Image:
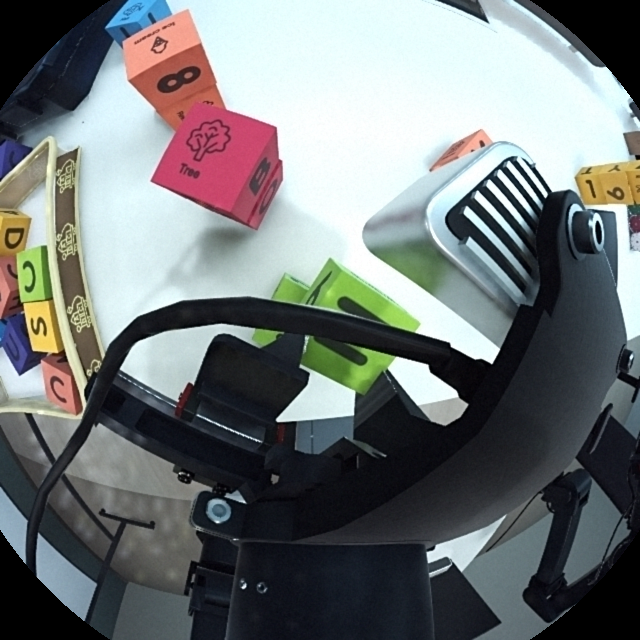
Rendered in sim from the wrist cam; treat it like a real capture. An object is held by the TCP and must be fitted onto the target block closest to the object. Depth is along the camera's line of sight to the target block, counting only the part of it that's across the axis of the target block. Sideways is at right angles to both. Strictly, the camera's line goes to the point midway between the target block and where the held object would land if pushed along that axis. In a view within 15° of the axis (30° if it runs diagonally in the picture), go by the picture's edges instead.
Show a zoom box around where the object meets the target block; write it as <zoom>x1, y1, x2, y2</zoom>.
<zoom>150, 160, 470, 480</zoom>
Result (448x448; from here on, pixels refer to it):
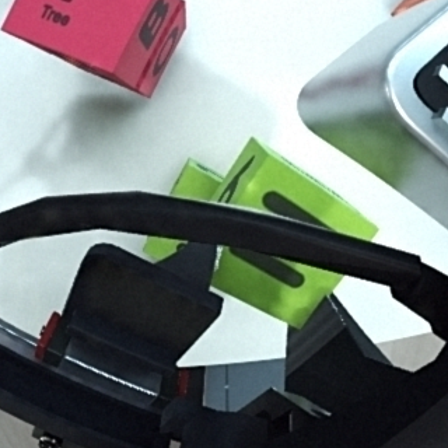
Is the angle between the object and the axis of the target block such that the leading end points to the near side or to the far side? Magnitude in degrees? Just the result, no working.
near side, 4°
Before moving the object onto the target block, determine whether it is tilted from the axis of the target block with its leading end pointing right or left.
right
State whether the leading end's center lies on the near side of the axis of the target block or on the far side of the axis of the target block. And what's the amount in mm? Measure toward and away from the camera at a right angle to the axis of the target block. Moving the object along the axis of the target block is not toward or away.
near side, 0.6 mm
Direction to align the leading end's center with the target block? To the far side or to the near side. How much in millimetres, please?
far side, 0.6 mm
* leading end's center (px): [266, 208]
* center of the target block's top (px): [208, 232]
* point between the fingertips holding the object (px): [257, 251]
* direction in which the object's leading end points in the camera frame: [-0.08, -0.35, 0.94]
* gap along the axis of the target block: 9.0 mm
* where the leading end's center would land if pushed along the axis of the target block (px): [263, 204]
